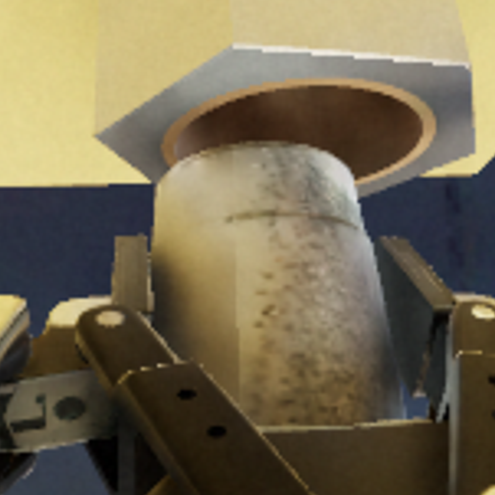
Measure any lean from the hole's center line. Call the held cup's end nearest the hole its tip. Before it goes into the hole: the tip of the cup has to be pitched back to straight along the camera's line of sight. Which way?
Toward the lens

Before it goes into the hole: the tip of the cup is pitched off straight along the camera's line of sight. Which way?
Away from the lens

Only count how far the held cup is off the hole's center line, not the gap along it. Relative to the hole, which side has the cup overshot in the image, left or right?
Left

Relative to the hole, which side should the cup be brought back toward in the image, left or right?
Right

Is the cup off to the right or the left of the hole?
It's off to the left.

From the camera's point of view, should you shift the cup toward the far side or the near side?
The near side

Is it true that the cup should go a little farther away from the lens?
No

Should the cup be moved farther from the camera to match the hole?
No
